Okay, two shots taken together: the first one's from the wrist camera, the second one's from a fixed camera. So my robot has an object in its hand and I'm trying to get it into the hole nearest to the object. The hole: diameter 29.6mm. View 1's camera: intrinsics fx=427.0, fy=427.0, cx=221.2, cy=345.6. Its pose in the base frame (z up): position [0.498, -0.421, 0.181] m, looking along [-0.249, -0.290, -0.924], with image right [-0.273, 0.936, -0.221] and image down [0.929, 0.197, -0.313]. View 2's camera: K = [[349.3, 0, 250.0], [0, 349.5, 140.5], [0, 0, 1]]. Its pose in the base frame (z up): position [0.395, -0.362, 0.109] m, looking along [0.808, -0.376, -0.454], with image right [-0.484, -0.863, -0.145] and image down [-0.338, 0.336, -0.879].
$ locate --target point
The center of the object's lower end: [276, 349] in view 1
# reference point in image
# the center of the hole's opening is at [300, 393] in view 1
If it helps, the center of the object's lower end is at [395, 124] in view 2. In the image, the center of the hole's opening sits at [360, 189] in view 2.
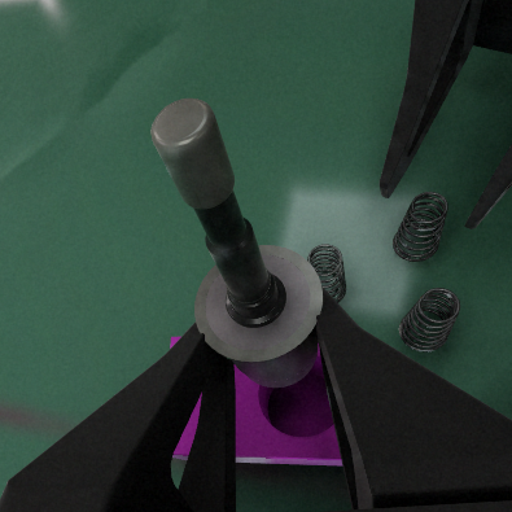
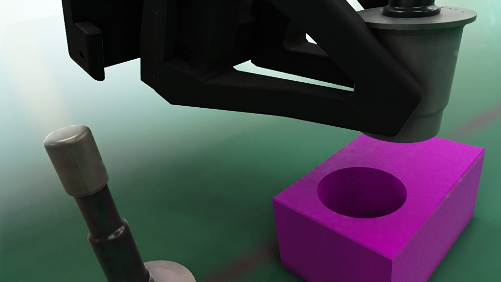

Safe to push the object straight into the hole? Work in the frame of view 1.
Not yet. Swing the object's rear end 3 deg to the right and 3 deg toward the bottom of the picture, pivoting on its leading end. Move the object 5.5 mm to the right and 8.7 mm toward the bottom of the picture. Then push it straight in.
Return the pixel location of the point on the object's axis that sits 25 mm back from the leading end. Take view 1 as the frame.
[261, 314]
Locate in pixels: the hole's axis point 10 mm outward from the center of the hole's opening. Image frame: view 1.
[299, 387]
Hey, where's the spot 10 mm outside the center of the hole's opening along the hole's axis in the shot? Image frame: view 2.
[360, 165]
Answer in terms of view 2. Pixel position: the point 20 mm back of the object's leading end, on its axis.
[403, 60]
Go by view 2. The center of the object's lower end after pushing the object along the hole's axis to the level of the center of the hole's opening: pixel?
[392, 190]
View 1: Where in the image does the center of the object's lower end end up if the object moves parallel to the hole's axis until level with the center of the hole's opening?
[283, 370]
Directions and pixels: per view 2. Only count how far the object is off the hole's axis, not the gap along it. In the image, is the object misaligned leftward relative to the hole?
No
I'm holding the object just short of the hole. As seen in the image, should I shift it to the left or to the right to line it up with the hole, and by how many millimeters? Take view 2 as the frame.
To the left, 10.2 mm
